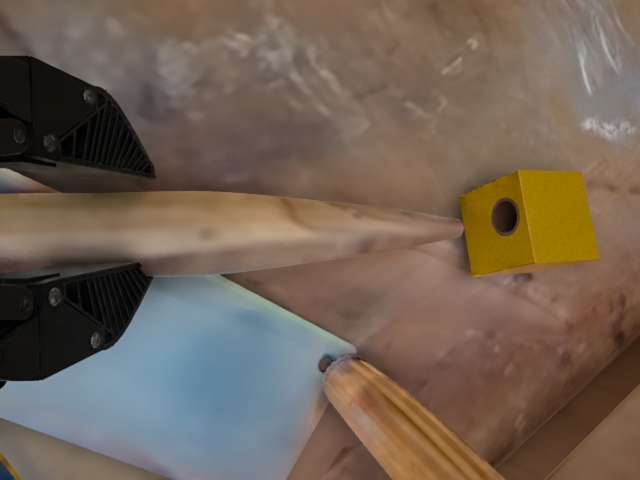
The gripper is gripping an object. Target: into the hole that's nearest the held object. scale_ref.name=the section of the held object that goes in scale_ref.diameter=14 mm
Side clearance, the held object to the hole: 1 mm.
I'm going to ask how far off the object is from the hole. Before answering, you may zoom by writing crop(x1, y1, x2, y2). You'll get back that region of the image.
crop(370, 140, 590, 360)
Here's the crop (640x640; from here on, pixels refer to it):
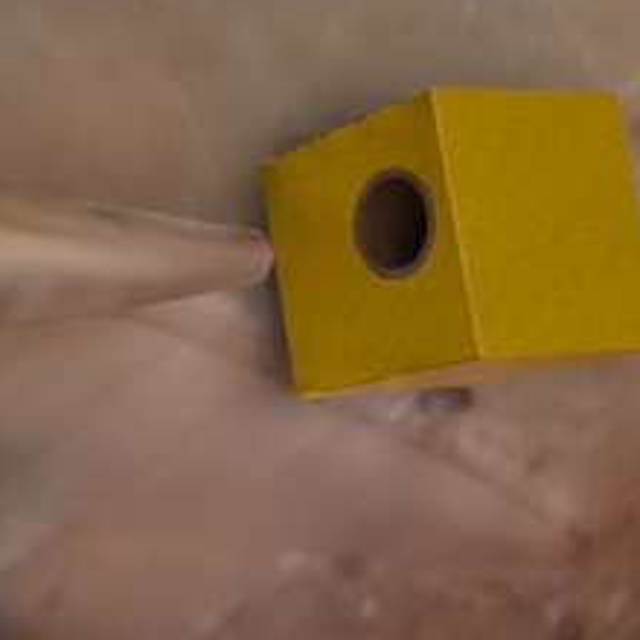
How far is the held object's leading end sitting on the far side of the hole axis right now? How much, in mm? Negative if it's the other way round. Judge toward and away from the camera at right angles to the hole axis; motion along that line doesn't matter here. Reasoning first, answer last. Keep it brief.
Leading end at [265, 256], hole at [392, 223]
Gap along the axis ≈ 27.2 mm
Pushed straight in, it lands at [392, 253]
Its miss has a component of 0.8 px away from the camera
Scale that way ≈ 4.23 px/mm
Offset = 0.8 / 4.23 = 0.2 mm
=> 0.2
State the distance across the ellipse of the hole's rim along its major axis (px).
93
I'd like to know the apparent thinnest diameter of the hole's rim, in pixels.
68
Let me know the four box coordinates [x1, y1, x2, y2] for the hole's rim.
[360, 177, 427, 269]
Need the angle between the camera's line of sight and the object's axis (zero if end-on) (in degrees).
52
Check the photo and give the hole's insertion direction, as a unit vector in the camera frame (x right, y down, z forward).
[0.92, -0.03, 0.40]
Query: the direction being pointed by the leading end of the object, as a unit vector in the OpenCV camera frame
[0.93, -0.02, 0.38]
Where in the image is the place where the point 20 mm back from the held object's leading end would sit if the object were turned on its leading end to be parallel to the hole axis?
[165, 258]
